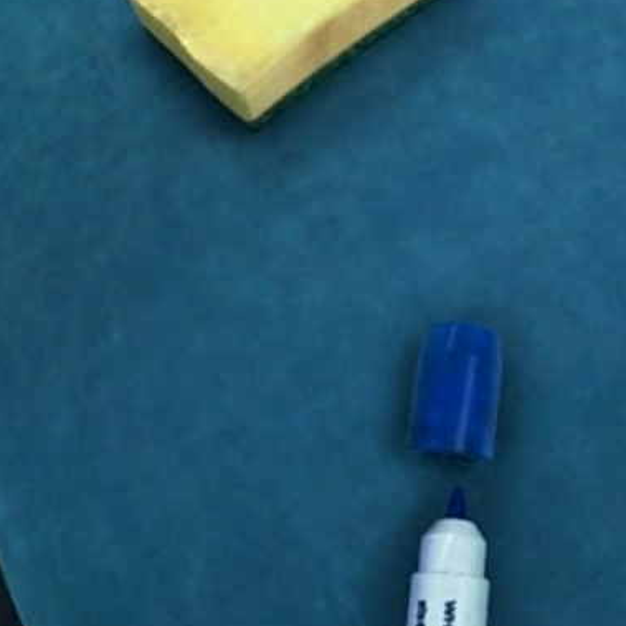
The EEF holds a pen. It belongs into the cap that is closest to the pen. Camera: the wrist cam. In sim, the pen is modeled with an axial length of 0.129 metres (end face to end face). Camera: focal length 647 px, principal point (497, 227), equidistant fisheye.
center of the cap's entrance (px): (448, 456)
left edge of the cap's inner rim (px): (418, 452)
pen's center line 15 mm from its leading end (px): (452, 555)
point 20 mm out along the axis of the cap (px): (438, 543)
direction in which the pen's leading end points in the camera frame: [0.06, -0.76, 0.65]
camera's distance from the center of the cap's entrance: 14.7 cm
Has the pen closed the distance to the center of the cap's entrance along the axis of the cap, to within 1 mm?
no
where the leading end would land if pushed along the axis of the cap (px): (462, 456)
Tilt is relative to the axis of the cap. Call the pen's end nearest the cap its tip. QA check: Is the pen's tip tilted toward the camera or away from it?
The tip is tilted 15° away from the camera.
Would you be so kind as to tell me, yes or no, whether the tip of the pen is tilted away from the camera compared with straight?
Yes
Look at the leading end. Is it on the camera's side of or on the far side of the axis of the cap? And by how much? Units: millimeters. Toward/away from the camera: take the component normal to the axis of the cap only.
Unclear from this view: probably between 13.0 mm to the camera's side and 5.0 mm to the far side. A closer look or another angle would help.
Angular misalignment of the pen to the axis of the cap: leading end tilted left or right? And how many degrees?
1° left
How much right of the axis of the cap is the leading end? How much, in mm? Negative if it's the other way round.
3.0
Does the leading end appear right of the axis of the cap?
yes
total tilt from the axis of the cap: 15°
